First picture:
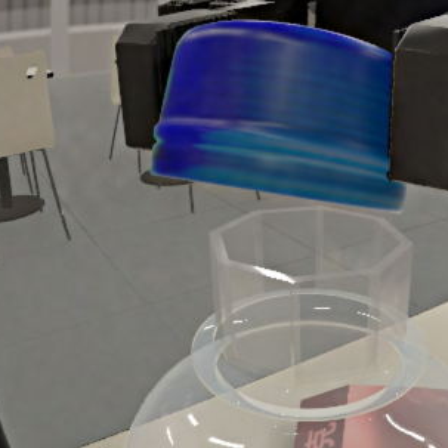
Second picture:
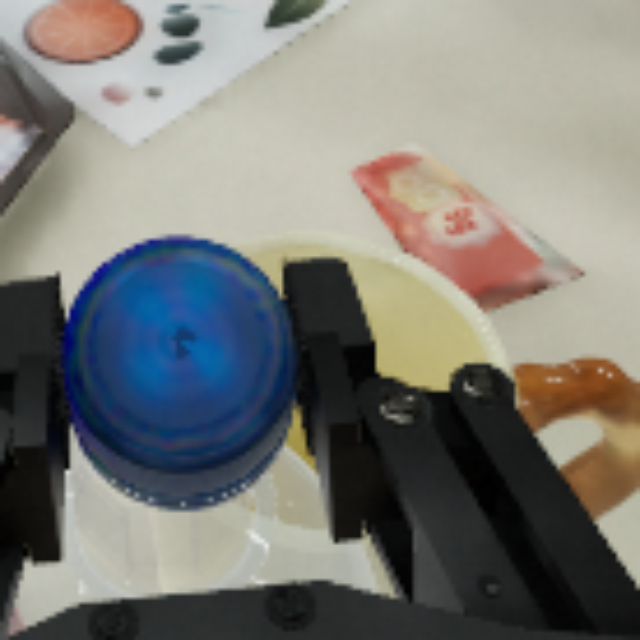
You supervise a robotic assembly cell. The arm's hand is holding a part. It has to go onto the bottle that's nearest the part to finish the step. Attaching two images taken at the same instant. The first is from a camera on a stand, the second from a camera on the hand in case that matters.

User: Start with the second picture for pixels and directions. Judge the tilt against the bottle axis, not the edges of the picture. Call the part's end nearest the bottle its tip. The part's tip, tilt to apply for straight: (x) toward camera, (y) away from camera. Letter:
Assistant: x

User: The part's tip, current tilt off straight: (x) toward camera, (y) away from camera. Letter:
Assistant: y

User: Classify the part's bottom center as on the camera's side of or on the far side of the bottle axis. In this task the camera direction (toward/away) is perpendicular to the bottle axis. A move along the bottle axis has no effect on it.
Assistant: Far side

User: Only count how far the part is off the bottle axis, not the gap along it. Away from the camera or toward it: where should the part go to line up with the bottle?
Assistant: Toward it

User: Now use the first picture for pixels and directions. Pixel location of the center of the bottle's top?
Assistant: [308, 237]

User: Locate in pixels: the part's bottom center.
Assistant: [275, 193]

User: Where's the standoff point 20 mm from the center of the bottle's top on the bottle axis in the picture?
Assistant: [313, 77]

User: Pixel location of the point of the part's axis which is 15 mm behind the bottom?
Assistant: [297, 73]

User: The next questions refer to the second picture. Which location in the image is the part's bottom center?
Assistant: [180, 390]

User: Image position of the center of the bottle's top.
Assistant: [158, 434]

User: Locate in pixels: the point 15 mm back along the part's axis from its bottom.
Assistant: [178, 347]

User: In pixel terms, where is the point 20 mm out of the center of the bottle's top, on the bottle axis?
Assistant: [150, 333]

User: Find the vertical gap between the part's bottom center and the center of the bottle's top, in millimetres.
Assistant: 5.9 mm

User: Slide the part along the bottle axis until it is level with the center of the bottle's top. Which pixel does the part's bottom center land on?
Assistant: [182, 418]

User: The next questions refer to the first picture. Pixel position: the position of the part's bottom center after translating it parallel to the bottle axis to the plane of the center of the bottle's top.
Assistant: [275, 238]
